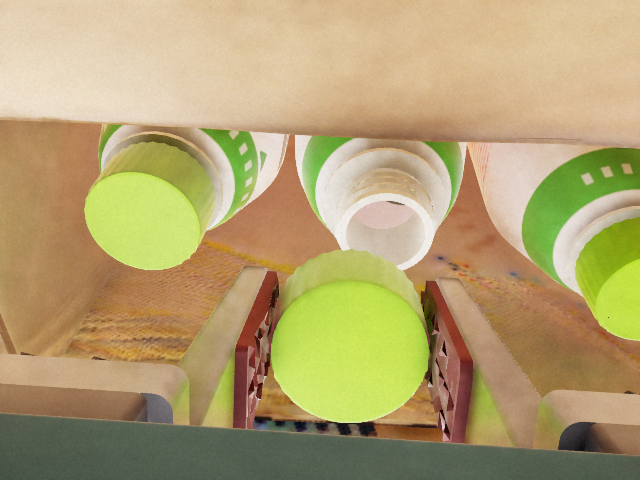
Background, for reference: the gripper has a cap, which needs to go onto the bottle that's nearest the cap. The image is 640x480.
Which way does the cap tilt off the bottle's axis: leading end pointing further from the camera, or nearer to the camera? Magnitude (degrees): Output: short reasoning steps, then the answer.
If it were straight, the cap would be seen about 41° from end-on
It's seen about 25° from end-on
Its tail end leans 41 - 25 = 16° nearer to the camera, so its leading end points further from the camera
Answer: further, 16 deg
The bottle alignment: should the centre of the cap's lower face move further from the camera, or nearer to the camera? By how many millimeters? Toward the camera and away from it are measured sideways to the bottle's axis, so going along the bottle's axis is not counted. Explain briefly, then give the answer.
Leading end at (348, 318), bottle at (385, 235)
Gap along the axis ≈ 33.6 mm
Pushed straight on, it lands at (350, 233)
Its miss has a component of 1.9 px nearer to the camera
Scale that way ≈ 3.23 px/mm
Offset = 1.9 / 3.23 = 0.6 mm
Answer: further, 0.6 mm
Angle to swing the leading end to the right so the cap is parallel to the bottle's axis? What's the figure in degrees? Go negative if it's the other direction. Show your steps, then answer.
Leading end at (348, 318)
10 mm back along its center line: (348, 340)
If it were straight, that would be at (347, 352)
The difference has a component of 2.1 px to the right
At about 5.04 px/mm, that's 2.1 / 5.04 = 0.4 mm
Its tail end leans asin(0.4 / 10) = 2° that way, so its leading end points to the left
Answer: 2
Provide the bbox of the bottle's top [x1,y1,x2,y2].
[338, 194, 432, 273]
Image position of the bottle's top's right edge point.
(433, 234)
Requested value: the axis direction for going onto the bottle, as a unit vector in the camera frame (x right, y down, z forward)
[0.06, -0.55, 0.83]
